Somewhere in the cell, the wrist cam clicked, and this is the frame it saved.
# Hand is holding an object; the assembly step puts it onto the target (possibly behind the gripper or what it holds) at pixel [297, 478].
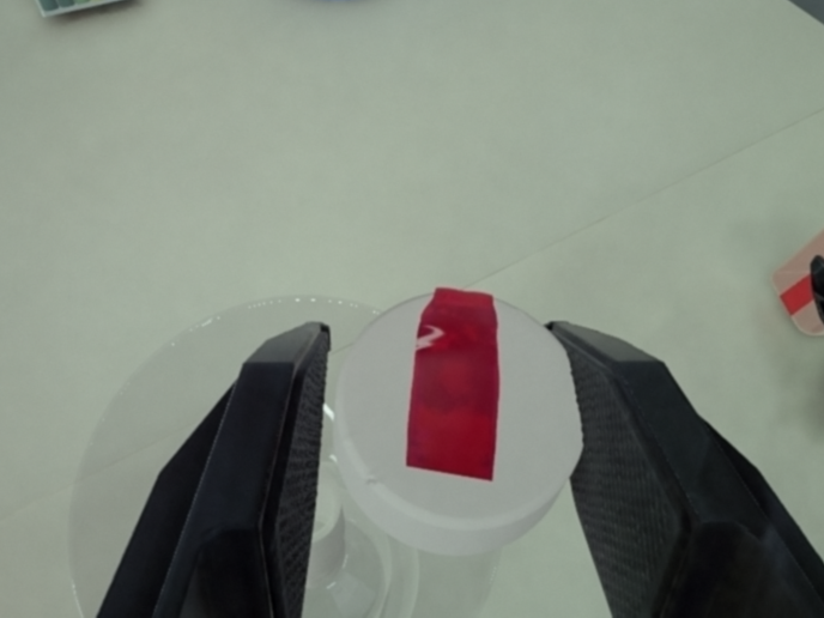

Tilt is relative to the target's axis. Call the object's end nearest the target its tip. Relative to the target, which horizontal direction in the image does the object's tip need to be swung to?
Left
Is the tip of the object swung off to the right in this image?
Yes.
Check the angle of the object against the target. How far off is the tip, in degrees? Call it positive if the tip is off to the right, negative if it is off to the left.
+4°
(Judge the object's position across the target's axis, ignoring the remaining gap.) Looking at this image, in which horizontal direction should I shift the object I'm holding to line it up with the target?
To the left.
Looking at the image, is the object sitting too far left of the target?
No
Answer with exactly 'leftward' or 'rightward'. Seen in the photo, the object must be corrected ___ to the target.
leftward
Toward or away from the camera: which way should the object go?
Toward the camera
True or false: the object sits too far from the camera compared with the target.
True
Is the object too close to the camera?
No.
